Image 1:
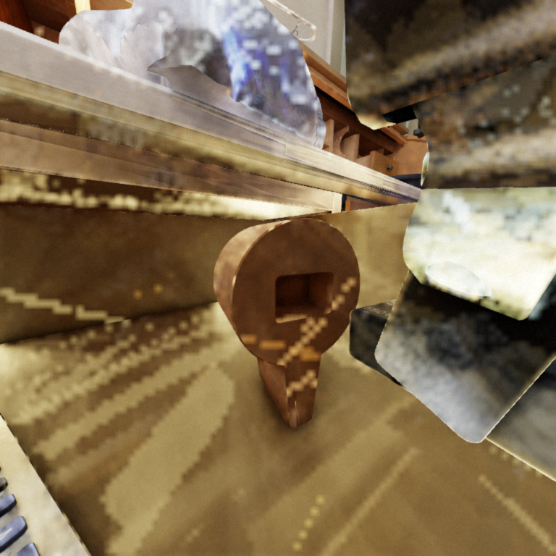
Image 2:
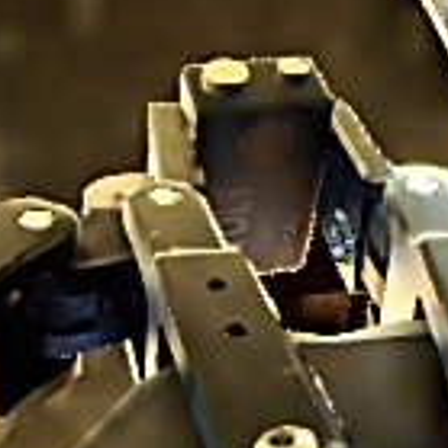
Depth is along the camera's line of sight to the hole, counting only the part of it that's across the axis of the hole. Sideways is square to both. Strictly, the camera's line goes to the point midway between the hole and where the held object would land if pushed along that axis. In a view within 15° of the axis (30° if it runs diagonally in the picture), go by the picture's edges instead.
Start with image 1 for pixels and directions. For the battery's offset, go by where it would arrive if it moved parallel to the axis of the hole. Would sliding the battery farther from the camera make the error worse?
Yes

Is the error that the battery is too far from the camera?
Yes

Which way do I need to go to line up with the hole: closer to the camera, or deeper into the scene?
Closer to the camera.

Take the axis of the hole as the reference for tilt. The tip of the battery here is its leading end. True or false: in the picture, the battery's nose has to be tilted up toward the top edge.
True

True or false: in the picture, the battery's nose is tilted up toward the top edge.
False
